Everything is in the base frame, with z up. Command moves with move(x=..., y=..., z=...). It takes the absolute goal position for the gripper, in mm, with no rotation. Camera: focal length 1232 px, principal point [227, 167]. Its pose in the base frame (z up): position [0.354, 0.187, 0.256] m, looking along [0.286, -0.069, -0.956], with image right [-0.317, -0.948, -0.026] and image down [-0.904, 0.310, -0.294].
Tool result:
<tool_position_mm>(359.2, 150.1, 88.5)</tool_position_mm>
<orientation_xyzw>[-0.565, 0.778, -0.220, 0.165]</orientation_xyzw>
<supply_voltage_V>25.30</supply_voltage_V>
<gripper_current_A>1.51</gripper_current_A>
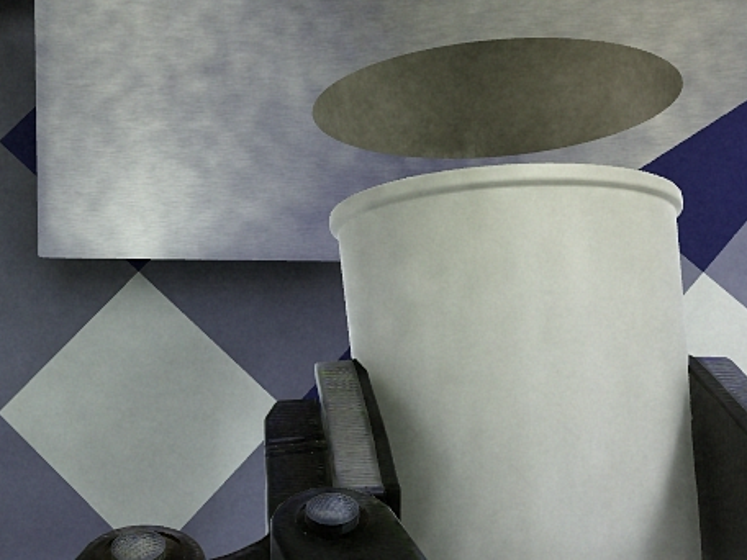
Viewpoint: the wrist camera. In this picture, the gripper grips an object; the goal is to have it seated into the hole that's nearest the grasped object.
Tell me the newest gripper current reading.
1.51 A
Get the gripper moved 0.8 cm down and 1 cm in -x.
move(x=349.2, y=150.1, z=80.5)
